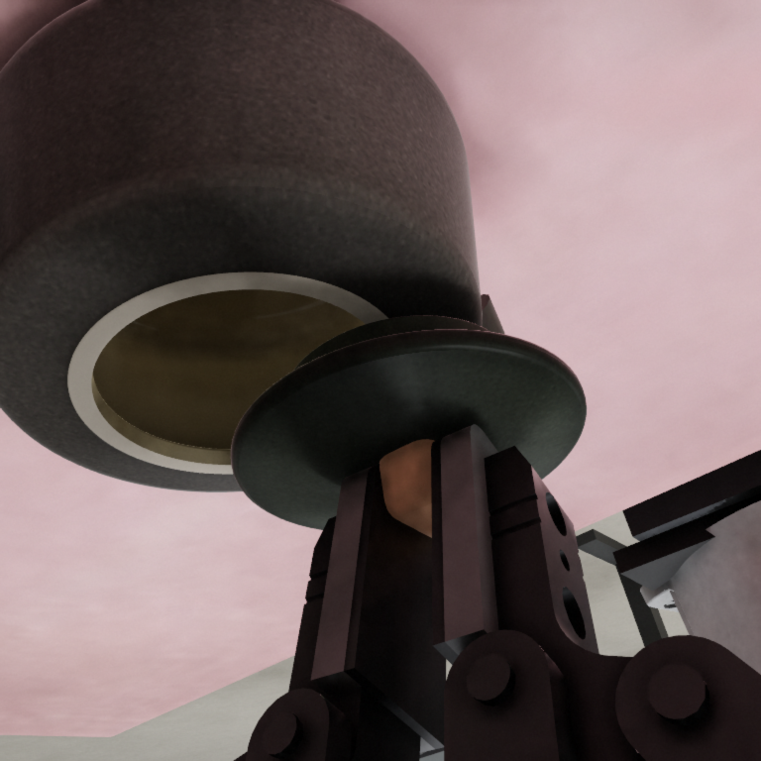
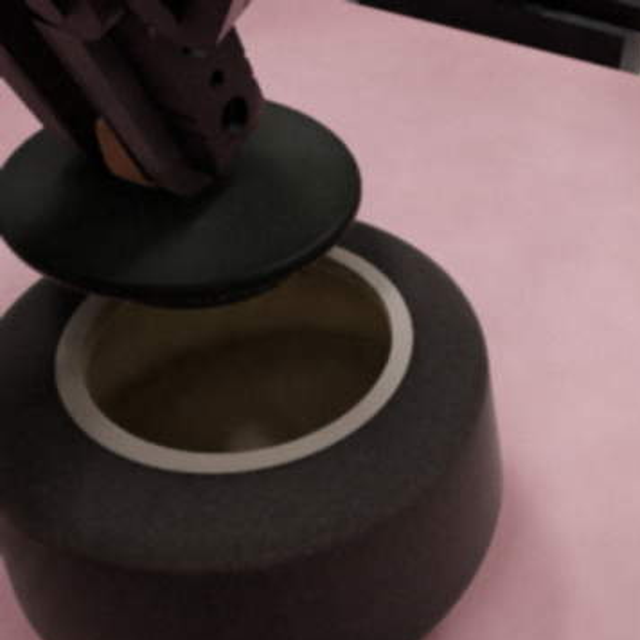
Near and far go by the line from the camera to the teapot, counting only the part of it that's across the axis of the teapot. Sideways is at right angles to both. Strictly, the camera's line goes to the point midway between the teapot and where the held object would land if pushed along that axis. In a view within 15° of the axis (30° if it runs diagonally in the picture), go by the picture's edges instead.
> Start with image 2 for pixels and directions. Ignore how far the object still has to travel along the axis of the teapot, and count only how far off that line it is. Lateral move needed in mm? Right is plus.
3 mm
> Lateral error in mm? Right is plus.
-3 mm
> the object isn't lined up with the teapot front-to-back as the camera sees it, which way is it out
back, away from the camera
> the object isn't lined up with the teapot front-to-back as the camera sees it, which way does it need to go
forward, toward the camera
